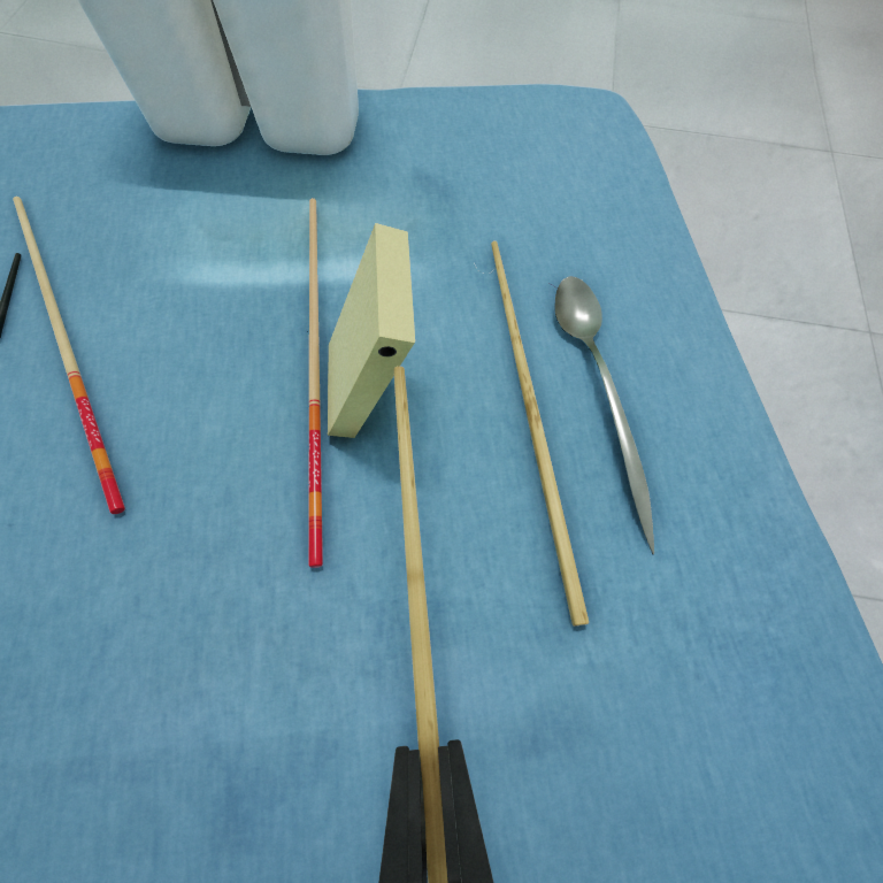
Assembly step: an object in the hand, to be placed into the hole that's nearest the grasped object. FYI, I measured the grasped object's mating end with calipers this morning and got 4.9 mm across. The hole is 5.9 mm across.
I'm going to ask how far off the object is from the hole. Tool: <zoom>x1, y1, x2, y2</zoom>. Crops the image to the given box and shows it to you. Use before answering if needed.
<zoom>350, 310, 480, 440</zoom>
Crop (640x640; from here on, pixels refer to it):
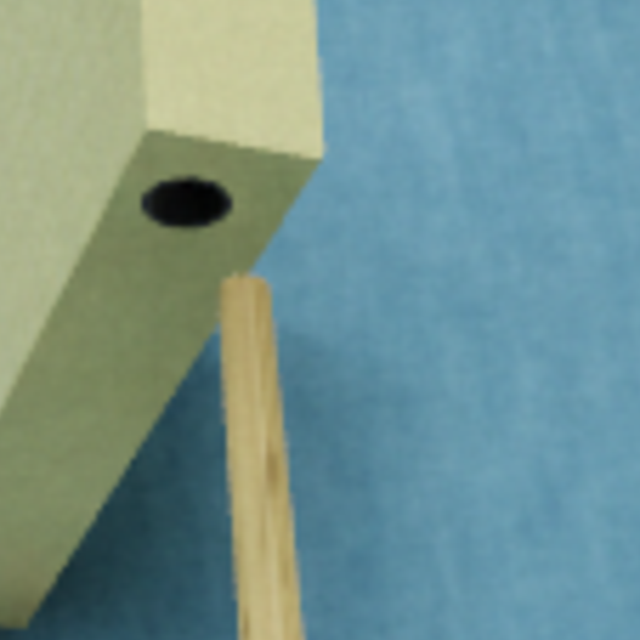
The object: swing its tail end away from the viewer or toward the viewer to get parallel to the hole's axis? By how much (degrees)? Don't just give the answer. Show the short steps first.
Leading end at [243, 281]
10 mm back along its center line: [253, 406]
If it were straight, that would be at [249, 396]
The difference has a component of 11.6 px away from the viewer
At about 6.63 px/mm, that's 11.6 / 6.63 = 1.7 mm
Its tail end leans asin(1.7 / 10) = 10° that way, so its leading end points toward the viewer
So: Toward, 10°
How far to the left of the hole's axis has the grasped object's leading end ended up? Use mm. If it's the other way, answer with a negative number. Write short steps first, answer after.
Leading end at [243, 281], hole at [187, 203]
Gap along the axis ≈ 7.1 mm
Pushed straight in, it lands at [238, 201]
Its miss has a component of 51.8 px to the right
Scale that way ≈ 13.11 px/mm
Offset = 51.8 / 13.11 = 4.0 mm
So: -4.0
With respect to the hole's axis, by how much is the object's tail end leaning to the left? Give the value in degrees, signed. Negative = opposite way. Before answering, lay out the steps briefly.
Leading end at [243, 281]
10 mm back along its center line: [253, 406]
If it were straight, that would be at [249, 396]
The difference has a component of 3.6 px to the right
At about 13.51 px/mm, that's 3.6 / 13.51 = 0.3 mm
Its tail end leans asin(0.3 / 10) = 2° that way, so its leading end points to the left
So: -2
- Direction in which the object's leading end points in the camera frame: [-0.09, -0.97, 0.23]
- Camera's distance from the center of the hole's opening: 19.4 cm
